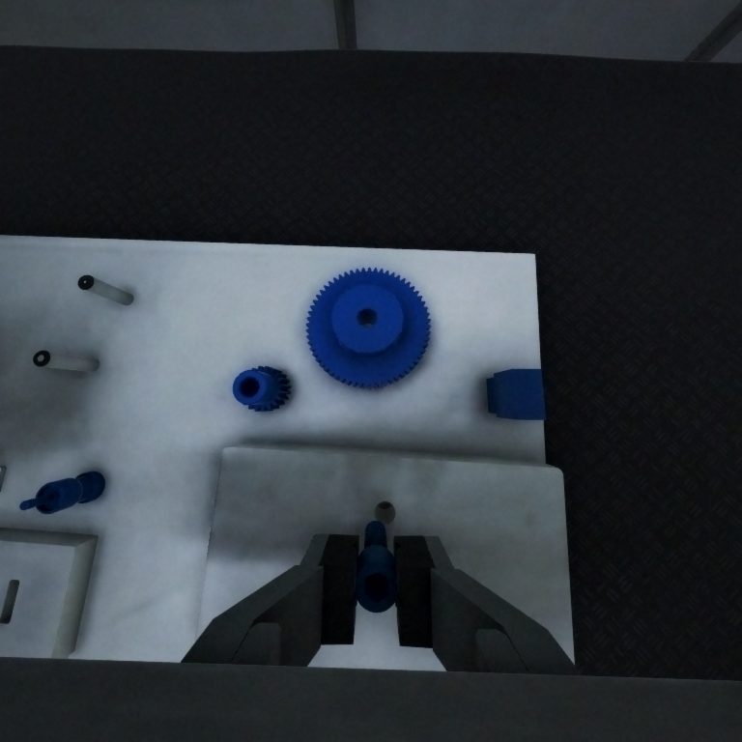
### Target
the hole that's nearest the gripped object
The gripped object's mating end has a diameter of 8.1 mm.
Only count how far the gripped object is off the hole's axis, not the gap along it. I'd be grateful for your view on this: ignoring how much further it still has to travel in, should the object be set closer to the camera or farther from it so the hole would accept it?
closer
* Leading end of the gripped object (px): x=375, y=530
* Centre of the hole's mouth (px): x=385, y=513
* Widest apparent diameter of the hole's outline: 22 px
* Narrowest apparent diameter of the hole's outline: 21 px
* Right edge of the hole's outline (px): x=395, y=512
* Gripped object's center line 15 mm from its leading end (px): x=375, y=556
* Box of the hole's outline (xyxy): [374, 501, 395, 524]
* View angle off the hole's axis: 25 degrees
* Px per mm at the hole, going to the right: 2.3
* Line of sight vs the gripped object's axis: 27 degrees
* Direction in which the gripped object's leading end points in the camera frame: [0.01, 0.15, 0.99]
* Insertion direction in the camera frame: [0.02, 0.14, 0.99]
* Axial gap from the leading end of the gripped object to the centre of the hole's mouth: 6.2 mm
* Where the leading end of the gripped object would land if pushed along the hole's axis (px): x=375, y=522
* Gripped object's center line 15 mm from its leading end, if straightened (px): x=375, y=556
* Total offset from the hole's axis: 5.6 mm
